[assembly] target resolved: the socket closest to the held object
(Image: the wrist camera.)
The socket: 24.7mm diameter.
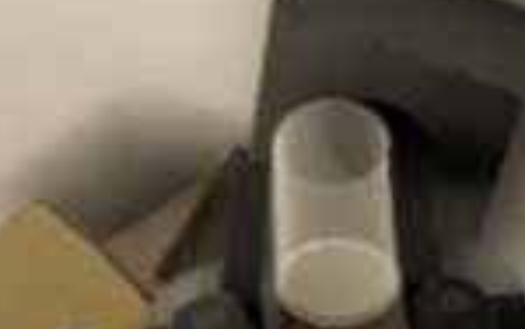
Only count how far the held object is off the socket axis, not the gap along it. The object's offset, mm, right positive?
-9 mm
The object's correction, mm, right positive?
9 mm
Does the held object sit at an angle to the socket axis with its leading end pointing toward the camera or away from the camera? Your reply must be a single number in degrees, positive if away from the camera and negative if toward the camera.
8
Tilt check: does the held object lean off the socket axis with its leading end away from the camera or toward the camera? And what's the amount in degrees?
Away, 8°
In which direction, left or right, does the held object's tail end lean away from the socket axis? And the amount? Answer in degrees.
Right, 21°
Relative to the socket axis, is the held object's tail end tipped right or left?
Right
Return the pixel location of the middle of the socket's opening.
(379, 146)
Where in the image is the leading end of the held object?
(331, 144)
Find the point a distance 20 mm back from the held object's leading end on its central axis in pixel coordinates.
(335, 224)
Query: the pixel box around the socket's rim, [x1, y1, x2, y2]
[323, 98, 437, 193]
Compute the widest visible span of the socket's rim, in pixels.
122 px
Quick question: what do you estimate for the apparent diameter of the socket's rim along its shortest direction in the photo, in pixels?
83 px
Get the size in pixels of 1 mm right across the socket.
5.0
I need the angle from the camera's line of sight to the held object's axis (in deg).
44°
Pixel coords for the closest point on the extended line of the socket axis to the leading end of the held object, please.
(371, 163)
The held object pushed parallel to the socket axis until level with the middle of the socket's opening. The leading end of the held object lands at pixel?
(339, 128)
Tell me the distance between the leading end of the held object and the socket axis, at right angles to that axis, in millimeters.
9 mm
